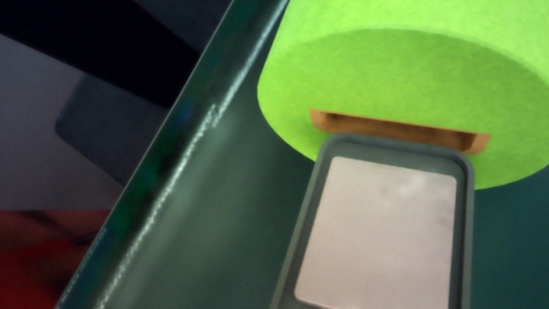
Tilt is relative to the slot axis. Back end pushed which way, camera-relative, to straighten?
Away from the camera.
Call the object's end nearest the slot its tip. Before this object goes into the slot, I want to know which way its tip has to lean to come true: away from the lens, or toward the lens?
Toward the lens
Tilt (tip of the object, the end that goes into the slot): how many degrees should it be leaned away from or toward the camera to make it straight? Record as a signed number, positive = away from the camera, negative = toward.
-10°
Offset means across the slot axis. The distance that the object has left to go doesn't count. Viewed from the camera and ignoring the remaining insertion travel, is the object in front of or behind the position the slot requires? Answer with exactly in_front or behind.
behind
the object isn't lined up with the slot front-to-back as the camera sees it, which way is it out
back, away from the camera
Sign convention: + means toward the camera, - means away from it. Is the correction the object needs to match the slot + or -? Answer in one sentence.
The correction is +.
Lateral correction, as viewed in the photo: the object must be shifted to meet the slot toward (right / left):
Left
